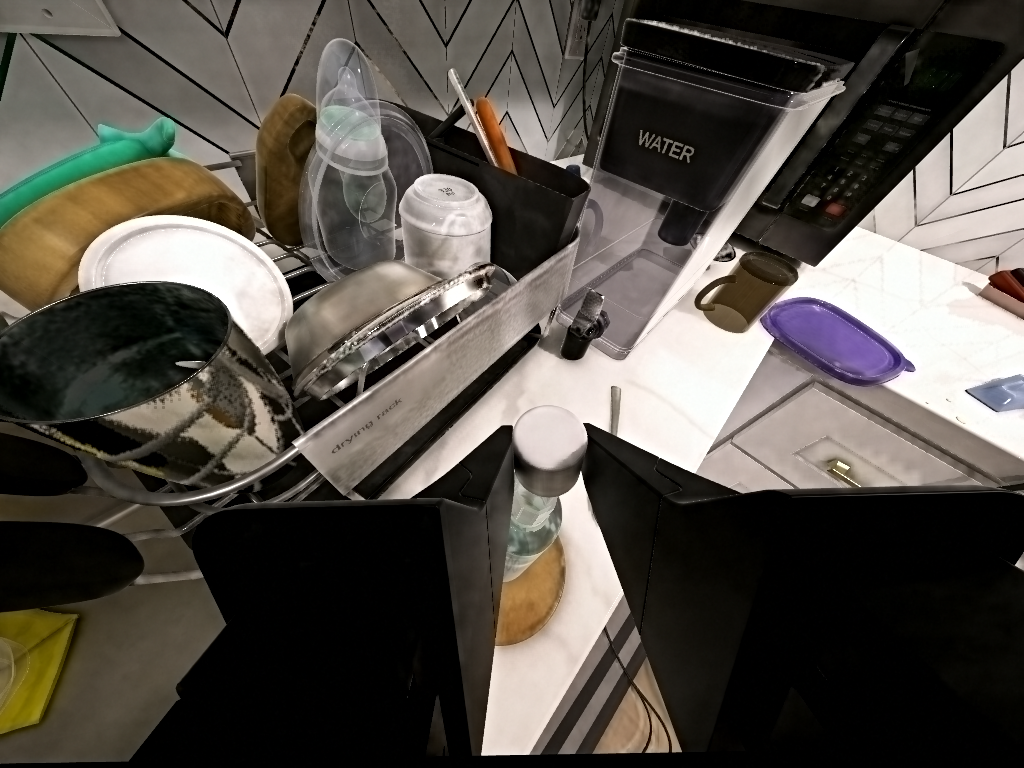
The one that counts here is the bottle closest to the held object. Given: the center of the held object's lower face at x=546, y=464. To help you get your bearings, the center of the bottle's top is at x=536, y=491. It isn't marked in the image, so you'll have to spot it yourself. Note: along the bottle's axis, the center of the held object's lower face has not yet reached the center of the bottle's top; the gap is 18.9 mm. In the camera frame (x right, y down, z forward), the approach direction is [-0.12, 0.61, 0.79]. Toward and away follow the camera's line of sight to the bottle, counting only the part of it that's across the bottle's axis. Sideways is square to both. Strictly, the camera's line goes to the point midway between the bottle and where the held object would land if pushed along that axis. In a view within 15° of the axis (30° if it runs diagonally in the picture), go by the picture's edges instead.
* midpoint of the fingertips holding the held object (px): x=539, y=439
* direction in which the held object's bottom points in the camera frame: [0.05, 0.63, 0.77]
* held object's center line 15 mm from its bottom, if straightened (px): x=557, y=445
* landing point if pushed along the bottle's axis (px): x=536, y=483
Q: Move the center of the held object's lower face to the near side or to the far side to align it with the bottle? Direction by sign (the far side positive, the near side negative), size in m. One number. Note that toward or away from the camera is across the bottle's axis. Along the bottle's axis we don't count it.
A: -0.003
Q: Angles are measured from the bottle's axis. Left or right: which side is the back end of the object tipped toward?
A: Left
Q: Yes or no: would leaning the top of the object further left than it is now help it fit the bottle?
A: no
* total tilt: 10°
